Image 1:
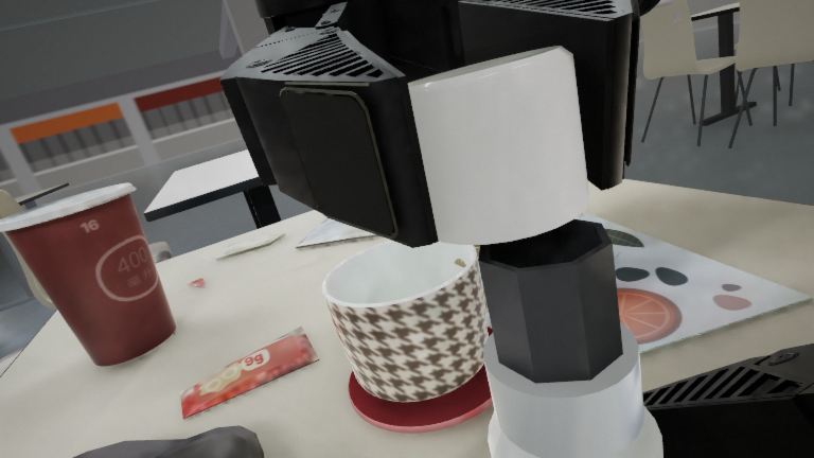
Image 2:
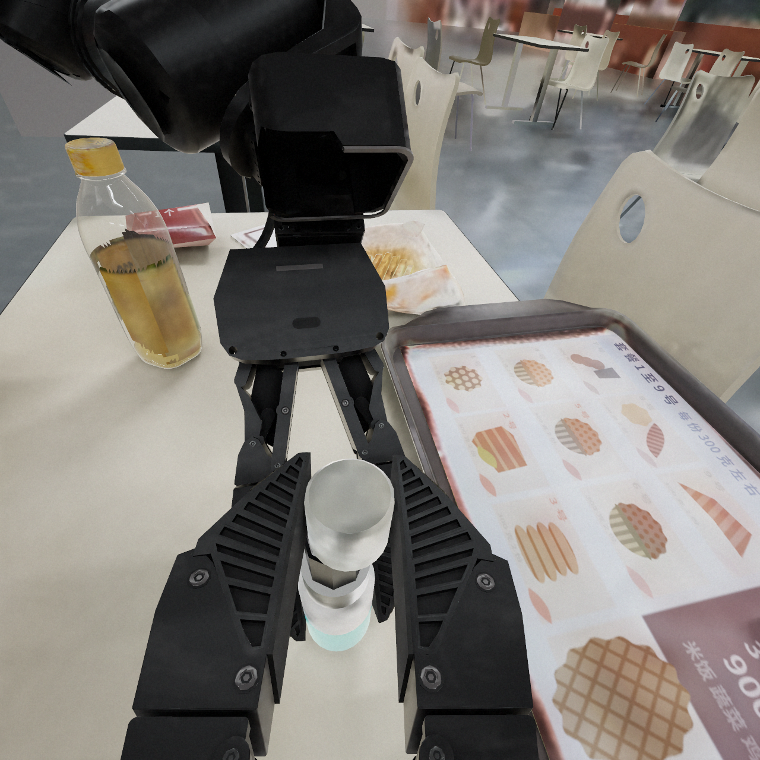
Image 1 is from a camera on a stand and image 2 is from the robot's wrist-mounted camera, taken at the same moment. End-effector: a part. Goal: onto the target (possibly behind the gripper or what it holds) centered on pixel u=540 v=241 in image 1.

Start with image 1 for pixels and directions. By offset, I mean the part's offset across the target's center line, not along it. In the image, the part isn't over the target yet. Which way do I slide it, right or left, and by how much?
Right, 5.9 mm
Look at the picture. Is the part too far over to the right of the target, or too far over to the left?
left
